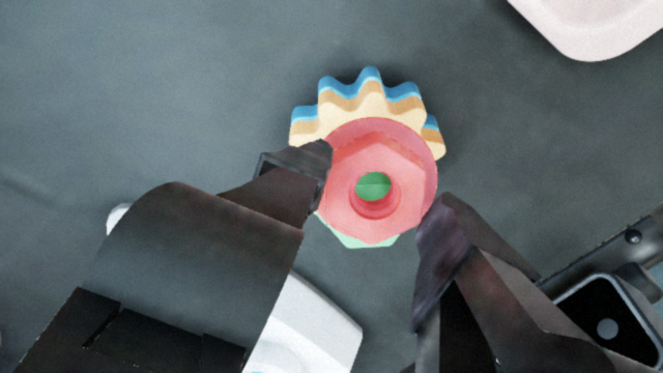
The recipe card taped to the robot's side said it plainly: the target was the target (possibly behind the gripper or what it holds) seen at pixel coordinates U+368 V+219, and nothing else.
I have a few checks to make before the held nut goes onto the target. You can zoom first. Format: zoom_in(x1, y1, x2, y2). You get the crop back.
zoom_in(210, 0, 480, 270)
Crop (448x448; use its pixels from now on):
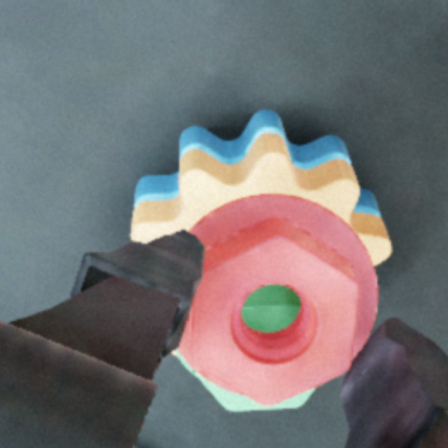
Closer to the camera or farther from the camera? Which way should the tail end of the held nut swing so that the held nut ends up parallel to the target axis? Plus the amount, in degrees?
Farther, 16.3 degrees
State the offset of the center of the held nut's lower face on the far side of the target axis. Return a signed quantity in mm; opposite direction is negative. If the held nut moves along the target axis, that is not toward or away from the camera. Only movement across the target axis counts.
-18.4
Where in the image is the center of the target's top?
(263, 363)
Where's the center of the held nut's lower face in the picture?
(269, 297)
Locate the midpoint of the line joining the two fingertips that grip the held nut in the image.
(275, 313)
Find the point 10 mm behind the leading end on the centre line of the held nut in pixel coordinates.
(273, 318)
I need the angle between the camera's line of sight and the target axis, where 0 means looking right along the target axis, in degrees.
39.8 degrees
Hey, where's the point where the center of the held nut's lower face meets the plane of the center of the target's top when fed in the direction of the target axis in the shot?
(266, 277)
